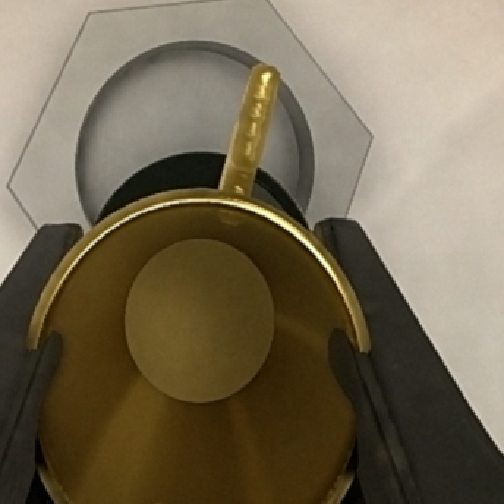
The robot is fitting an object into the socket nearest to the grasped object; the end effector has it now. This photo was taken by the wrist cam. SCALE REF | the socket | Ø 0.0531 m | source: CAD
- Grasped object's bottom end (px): [201, 274]
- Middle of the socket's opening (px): [197, 160]
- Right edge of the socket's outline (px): [314, 160]
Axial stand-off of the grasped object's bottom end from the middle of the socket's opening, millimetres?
Hard to tell from nearly end-on: roughly 0 to 11 mm. A look from the side would settle it.
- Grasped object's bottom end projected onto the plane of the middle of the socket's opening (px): [196, 270]
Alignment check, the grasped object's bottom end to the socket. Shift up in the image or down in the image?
Up
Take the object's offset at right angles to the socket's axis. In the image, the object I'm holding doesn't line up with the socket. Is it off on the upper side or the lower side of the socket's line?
lower
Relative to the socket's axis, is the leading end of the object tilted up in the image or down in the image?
Down
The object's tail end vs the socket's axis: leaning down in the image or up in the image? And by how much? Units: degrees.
Up, 2 degrees
